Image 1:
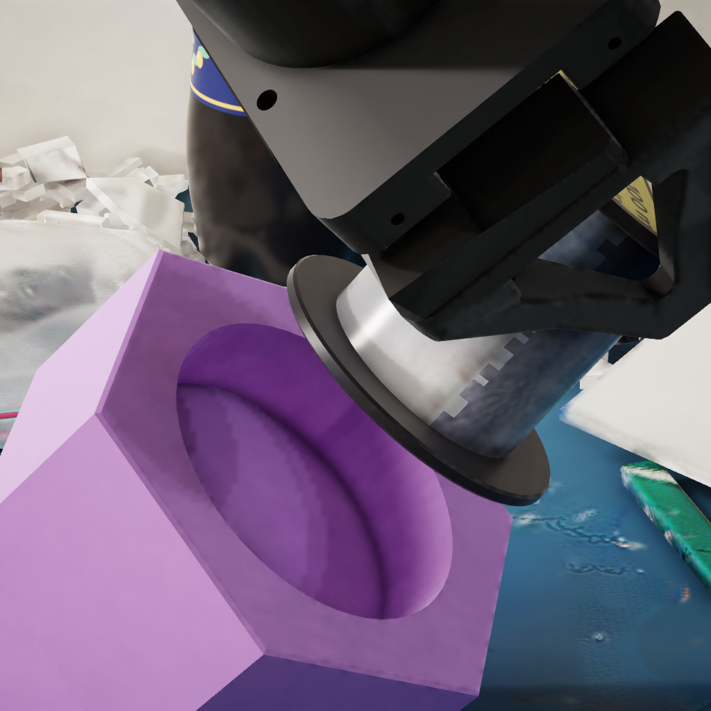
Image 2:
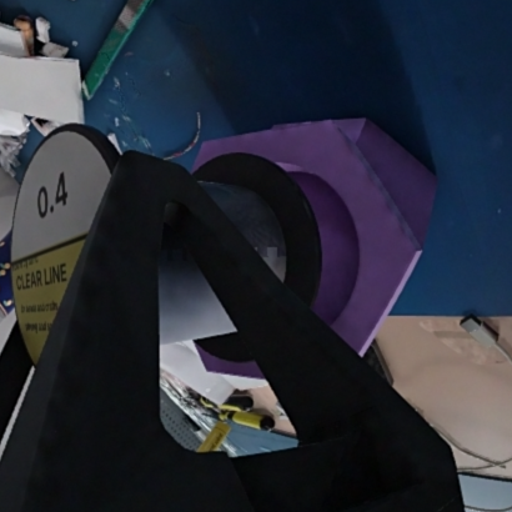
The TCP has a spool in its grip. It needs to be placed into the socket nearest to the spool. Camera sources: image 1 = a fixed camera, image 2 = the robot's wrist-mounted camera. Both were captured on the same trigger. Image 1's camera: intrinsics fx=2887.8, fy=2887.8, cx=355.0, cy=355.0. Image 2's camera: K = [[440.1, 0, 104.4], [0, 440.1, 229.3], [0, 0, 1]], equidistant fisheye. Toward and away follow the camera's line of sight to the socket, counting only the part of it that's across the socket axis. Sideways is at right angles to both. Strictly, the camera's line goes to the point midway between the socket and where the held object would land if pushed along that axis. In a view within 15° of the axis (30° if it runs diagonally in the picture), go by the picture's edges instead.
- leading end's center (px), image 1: (415, 383)
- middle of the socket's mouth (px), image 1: (318, 467)
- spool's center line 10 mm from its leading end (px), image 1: (447, 349)
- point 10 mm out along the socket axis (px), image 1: (348, 441)
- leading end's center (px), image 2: (233, 258)
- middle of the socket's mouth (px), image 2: (268, 255)
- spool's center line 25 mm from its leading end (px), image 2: (176, 260)
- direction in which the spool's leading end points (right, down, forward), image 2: [0.86, 0.02, 0.52]
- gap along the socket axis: 32.3 mm
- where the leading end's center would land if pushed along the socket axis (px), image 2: (271, 256)
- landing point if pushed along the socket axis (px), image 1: (316, 469)
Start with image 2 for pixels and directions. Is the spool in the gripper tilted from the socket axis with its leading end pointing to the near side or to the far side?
near side
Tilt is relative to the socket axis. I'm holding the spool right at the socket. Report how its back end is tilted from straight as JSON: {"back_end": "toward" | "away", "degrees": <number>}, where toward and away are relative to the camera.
{"back_end": "away", "degrees": 15}
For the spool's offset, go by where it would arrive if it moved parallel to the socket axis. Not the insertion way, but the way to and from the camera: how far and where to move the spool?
0.9 mm farther from the camera
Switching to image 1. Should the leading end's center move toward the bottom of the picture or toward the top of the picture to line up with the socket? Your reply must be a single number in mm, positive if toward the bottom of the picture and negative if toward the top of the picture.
-0.1
